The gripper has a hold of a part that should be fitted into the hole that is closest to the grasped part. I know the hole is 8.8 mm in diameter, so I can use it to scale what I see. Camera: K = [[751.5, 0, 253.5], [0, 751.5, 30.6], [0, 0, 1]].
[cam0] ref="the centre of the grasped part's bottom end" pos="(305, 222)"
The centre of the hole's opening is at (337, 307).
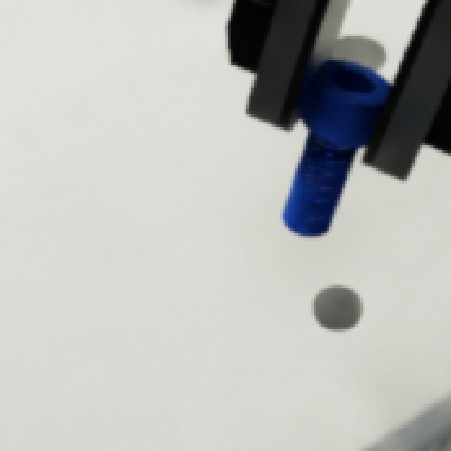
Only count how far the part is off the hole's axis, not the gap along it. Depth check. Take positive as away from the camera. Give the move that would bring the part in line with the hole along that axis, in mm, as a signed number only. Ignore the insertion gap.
-2
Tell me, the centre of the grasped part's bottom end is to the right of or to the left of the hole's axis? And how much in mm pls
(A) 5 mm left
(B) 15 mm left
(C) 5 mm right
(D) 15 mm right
A
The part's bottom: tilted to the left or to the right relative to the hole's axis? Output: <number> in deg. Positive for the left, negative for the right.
18
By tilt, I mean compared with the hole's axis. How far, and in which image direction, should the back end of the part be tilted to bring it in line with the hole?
18° to the left
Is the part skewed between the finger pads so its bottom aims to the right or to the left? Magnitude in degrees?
right, 1°
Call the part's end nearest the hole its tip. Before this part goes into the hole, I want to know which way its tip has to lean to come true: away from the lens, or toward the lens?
Away from the lens
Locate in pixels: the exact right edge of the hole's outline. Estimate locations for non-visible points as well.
(362, 306)
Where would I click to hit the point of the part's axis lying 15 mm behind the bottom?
(329, 150)
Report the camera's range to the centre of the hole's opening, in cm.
14.6 cm
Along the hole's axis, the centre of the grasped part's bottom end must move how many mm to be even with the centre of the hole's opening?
22 mm
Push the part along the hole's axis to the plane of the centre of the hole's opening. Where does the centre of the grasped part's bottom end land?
(312, 300)
